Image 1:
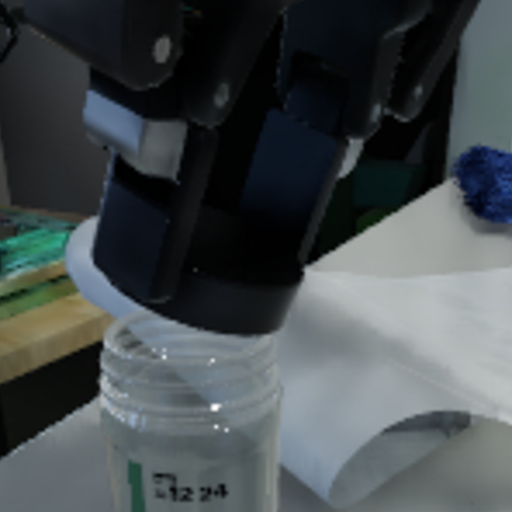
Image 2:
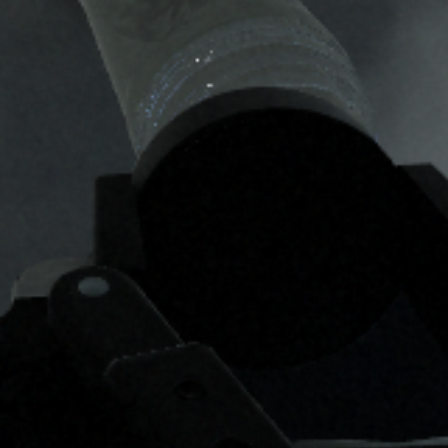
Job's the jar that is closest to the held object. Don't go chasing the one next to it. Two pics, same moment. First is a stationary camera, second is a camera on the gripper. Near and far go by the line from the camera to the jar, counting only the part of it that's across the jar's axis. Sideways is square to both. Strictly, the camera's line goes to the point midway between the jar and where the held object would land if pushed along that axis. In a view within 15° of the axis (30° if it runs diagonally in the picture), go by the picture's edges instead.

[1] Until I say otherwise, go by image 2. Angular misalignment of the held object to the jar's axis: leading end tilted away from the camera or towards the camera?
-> Away

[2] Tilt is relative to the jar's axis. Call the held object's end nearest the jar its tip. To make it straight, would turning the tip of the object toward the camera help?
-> Yes
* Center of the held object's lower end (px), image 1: (194, 286)
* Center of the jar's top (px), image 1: (188, 329)
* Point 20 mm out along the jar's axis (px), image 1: (185, 249)
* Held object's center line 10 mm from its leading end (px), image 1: (206, 248)
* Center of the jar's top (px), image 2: (275, 168)
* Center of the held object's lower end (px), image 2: (257, 214)
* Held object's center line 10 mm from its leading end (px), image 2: (268, 239)
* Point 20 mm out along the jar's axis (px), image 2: (315, 239)
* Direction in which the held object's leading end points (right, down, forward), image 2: [0.00, -0.26, 0.96]
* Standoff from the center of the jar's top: 8.8 mm
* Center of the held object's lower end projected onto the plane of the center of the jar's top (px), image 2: (242, 184)
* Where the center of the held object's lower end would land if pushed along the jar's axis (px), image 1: (195, 320)
